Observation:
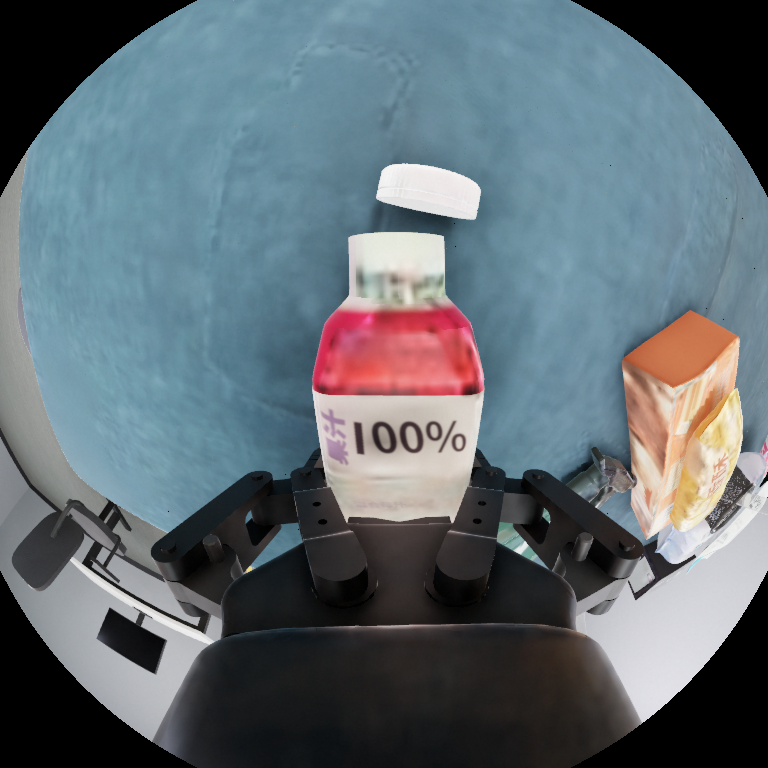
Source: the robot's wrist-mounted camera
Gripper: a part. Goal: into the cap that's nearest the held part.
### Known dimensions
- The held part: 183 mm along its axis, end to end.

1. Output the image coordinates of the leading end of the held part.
[396, 235]
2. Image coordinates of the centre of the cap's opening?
[426, 207]
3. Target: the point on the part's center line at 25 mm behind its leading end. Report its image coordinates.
[397, 304]
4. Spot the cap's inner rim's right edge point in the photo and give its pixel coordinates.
[469, 218]
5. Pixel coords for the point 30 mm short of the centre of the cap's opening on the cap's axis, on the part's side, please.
[411, 278]
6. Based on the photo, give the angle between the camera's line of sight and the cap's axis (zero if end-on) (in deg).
83.7
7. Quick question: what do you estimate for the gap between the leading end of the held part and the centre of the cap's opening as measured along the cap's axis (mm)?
13.9
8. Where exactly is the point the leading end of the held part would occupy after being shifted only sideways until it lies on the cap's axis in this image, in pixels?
[419, 240]
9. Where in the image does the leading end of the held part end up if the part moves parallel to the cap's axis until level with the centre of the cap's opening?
[403, 198]
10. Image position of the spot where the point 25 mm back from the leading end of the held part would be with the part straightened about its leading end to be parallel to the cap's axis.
[383, 301]
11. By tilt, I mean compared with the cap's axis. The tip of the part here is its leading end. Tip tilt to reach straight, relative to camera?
4.0° toward the camera.
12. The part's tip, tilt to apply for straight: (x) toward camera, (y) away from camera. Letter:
x
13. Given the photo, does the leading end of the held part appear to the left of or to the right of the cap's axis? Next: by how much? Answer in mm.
8.7 mm left
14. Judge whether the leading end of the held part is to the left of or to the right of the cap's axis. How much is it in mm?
8.7 mm left
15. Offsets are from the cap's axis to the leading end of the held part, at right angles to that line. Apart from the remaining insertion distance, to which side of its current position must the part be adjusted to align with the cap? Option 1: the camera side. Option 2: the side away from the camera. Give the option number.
2
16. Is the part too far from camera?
No
